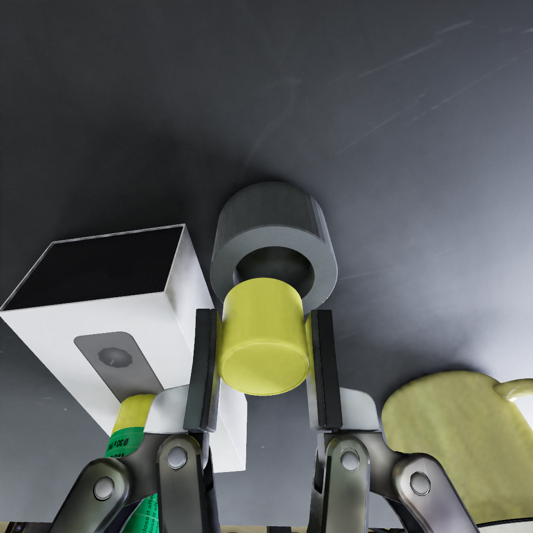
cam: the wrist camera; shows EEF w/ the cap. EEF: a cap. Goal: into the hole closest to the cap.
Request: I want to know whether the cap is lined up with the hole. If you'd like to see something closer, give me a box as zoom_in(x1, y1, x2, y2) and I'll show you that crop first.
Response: zoom_in(160, 180, 380, 400)
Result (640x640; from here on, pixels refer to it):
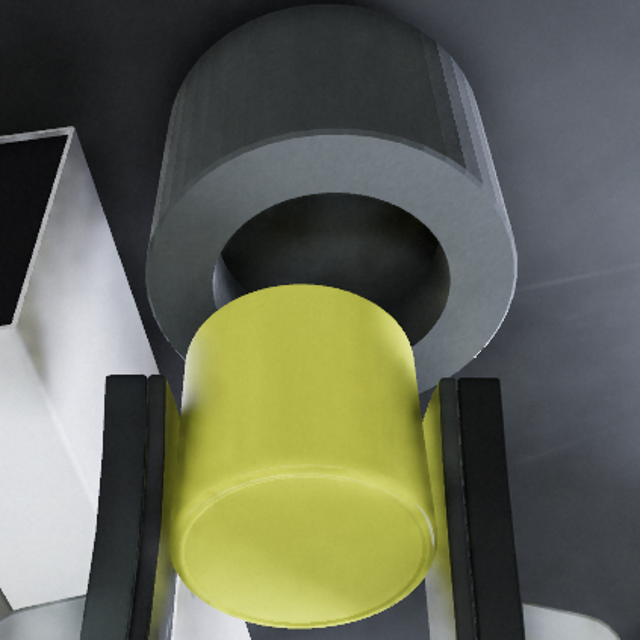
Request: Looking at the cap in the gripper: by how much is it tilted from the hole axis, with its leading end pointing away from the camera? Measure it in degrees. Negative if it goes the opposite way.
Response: 1
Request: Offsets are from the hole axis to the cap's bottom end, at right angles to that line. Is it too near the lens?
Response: No
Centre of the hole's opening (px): [331, 289]
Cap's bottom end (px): [299, 371]
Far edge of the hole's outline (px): [333, 372]
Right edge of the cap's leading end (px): [413, 367]
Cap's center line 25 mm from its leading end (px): [303, 526]
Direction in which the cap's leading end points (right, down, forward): [-0.02, -0.61, 0.79]
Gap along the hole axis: 7 mm
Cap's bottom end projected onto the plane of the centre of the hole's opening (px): [299, 335]
